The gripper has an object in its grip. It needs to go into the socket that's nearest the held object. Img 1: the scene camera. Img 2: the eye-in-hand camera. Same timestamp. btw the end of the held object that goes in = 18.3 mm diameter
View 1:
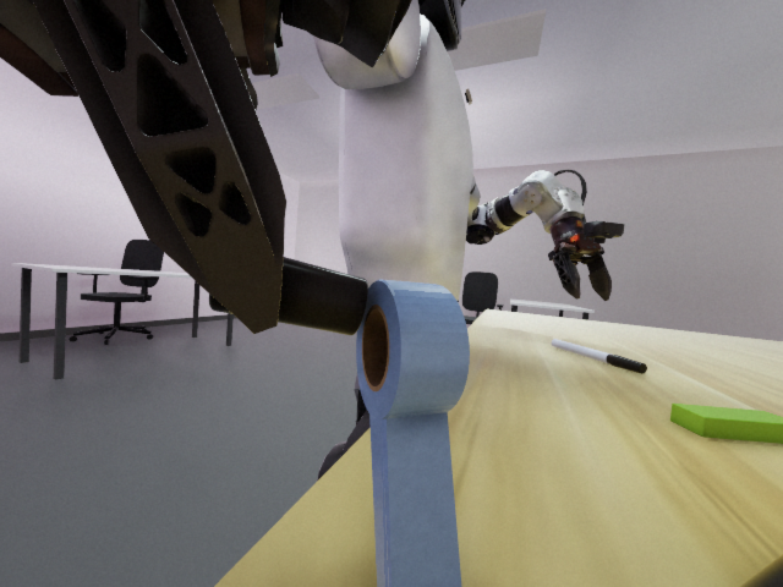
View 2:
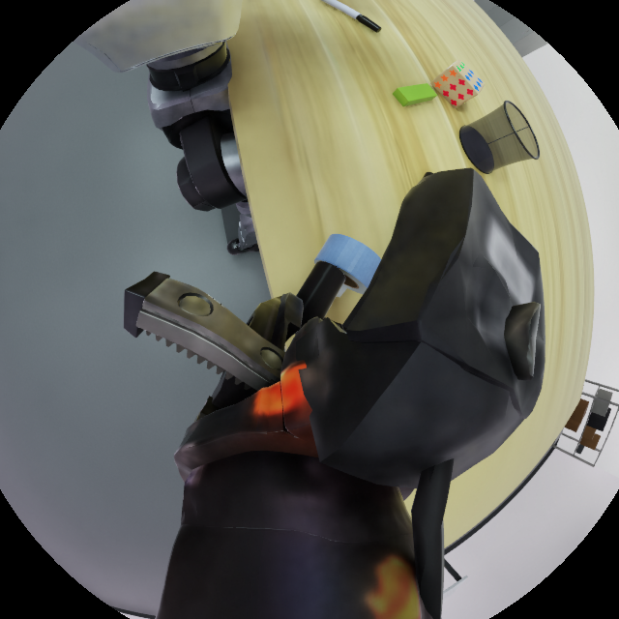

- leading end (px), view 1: [358, 306]
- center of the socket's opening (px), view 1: [373, 346]
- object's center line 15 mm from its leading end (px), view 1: [309, 295]
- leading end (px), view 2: [331, 271]
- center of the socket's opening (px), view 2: [341, 277]
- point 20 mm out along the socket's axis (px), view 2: [324, 306]
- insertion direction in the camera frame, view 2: [0.52, -0.86, 0.04]
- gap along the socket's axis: 3 mm
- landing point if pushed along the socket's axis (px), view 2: [333, 267]
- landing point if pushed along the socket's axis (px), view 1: [366, 307]
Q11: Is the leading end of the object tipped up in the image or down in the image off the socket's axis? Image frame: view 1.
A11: down
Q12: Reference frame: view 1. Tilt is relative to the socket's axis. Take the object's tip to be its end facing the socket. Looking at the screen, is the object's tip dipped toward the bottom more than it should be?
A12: Yes
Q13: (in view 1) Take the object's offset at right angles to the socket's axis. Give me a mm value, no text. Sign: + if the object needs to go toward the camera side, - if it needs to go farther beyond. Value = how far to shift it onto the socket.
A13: 8
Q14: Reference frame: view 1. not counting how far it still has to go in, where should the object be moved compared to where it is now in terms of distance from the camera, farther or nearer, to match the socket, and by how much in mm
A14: nearer, 8 mm
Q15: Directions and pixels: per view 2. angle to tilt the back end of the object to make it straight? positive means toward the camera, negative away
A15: -10°
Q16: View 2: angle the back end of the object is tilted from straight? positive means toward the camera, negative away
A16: +10°
